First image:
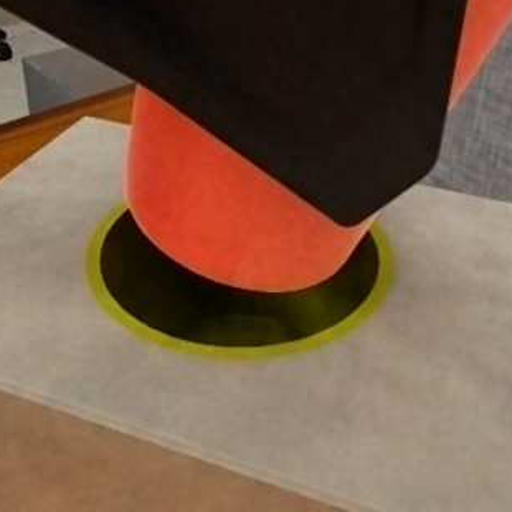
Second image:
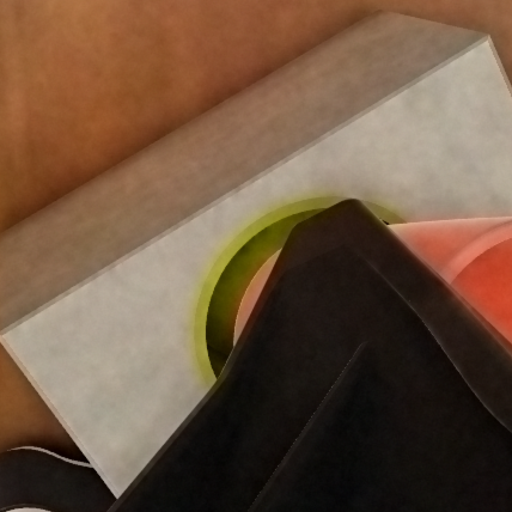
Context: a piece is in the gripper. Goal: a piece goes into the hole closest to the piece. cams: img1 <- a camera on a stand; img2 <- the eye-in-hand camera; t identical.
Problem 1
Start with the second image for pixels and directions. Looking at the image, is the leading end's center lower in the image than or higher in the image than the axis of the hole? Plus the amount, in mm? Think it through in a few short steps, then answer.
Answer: Leading end at (321, 330), hole at (323, 323)
Gap along the axis ≈ 4.0 mm
Pushed straight in, it lands at (313, 321)
Its miss has a component of 3.4 px up in the image
Scale that way ≈ 5.59 px/mm
Offset = 3.4 / 5.59 = 0.6 mm
Answer: Higher, 0.6 mm

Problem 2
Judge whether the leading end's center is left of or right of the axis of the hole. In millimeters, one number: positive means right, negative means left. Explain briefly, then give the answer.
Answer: Leading end at (321, 330), hole at (323, 323)
Gap along the axis ≈ 4.0 mm
Pushed straight in, it lands at (313, 321)
Its miss has a component of 9.4 px left
Scale that way ≈ 5.76 px/mm
Offset = 9.4 / 5.76 = 1.6 mm
Answer: -1.6

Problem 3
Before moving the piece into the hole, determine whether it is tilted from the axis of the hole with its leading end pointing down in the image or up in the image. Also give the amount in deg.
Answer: Down, 10 degrees
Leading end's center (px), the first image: (235, 217)
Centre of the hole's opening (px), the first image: (239, 246)
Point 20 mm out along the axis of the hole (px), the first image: (241, 123)
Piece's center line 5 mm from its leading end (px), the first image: (245, 189)
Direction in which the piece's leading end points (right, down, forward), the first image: [-0.30, 0.81, 0.50]
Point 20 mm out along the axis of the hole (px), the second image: (364, 372)
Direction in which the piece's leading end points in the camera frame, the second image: [-0.51, -0.07, 0.86]
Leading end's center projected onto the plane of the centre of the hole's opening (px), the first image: (235, 239)

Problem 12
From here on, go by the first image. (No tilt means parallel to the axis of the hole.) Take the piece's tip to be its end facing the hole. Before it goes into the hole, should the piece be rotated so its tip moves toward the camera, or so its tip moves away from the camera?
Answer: It should be rotated so its tip moves toward the camera.

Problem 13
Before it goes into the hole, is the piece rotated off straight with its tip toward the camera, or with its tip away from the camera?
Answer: It's rotated with its tip away from the camera.
